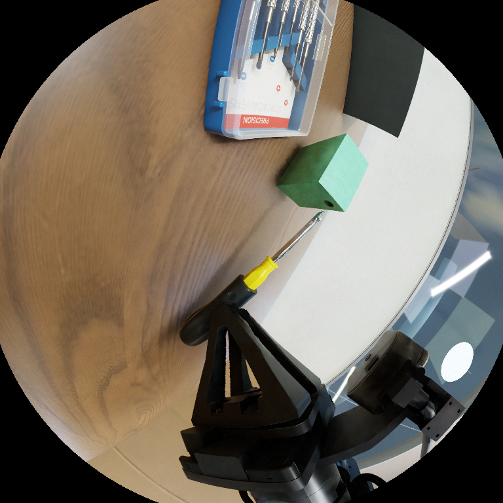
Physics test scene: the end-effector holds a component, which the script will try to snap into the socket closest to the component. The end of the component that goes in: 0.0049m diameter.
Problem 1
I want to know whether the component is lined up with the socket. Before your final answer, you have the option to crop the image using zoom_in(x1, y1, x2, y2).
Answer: zoom_in(250, 180, 350, 280)
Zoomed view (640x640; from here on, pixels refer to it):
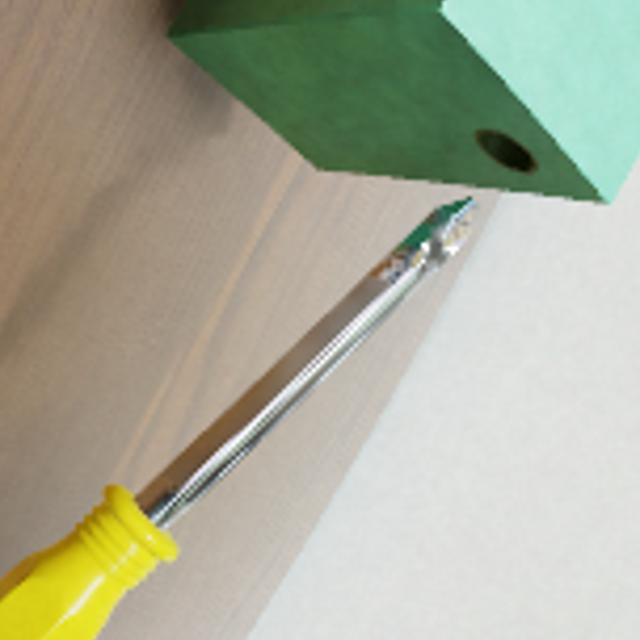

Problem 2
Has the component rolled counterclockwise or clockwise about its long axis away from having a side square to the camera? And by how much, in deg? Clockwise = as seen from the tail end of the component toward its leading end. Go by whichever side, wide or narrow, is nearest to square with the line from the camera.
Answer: Can't tell exactly from this view: somewhere between 62° clockwise and 20° clockwise. A closer look or another angle would help.

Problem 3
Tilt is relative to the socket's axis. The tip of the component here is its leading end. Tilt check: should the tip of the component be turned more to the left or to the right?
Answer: left

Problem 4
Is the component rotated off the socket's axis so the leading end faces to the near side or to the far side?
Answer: near side
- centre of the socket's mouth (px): (506, 151)
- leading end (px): (474, 200)
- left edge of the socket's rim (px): (478, 134)
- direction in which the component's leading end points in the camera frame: [0.71, -0.69, -0.16]
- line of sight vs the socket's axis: 67°
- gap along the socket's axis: 6.8 mm
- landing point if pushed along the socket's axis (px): (504, 149)
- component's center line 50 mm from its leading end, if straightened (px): (217, 610)
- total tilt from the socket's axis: 15°
